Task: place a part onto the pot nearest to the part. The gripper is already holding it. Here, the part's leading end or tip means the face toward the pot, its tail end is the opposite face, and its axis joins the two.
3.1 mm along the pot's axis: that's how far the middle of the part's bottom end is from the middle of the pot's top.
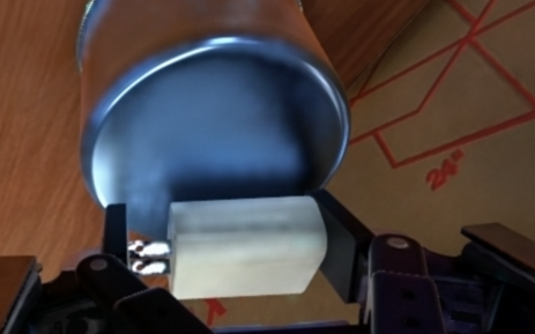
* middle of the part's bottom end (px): (232, 222)
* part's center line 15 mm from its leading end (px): (240, 257)
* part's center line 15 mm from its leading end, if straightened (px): (241, 255)
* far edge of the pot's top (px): (236, 242)
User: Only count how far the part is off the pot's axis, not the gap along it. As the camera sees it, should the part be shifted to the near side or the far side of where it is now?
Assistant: the near side
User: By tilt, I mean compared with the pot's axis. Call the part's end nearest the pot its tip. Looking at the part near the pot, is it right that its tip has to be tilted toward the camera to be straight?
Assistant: No
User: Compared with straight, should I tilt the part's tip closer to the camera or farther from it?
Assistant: Farther from the camera.
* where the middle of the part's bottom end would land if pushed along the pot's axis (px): (231, 215)
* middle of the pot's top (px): (217, 165)
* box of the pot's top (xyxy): [87, 46, 350, 245]
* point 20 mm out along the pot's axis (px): (228, 210)
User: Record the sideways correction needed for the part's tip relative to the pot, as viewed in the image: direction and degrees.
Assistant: Left, 1.8°
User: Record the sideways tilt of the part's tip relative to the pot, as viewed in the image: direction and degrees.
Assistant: Right, 1.8°
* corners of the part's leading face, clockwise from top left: (170, 199), (309, 192), (287, 241), (166, 247)
